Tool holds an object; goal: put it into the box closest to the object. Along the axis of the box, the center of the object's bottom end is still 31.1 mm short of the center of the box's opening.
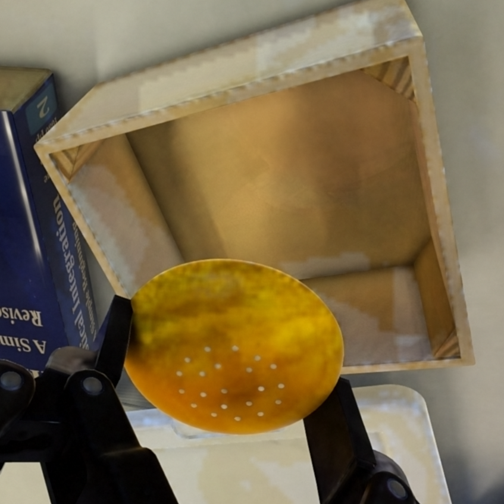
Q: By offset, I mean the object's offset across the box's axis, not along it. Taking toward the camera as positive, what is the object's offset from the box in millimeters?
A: -12.4 mm

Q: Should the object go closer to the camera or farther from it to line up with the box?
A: Closer

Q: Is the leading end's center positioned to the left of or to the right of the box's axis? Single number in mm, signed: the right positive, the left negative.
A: -5.3

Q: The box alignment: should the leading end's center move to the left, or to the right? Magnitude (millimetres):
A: 5.3 mm right

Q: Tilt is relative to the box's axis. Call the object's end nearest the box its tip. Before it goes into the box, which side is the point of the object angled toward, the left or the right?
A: It's angled toward the left.

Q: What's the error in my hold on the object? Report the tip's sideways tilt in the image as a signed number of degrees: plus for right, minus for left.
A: -4.7°
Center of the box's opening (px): [260, 258]
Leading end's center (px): [229, 340]
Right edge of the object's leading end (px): [336, 357]
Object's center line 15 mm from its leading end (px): [225, 375]
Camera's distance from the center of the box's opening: 19.9 cm
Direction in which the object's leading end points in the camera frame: [0.14, -0.54, 0.83]
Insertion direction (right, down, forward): [0.22, -0.54, 0.81]
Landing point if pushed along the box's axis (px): [242, 280]
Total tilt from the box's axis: 4.8°
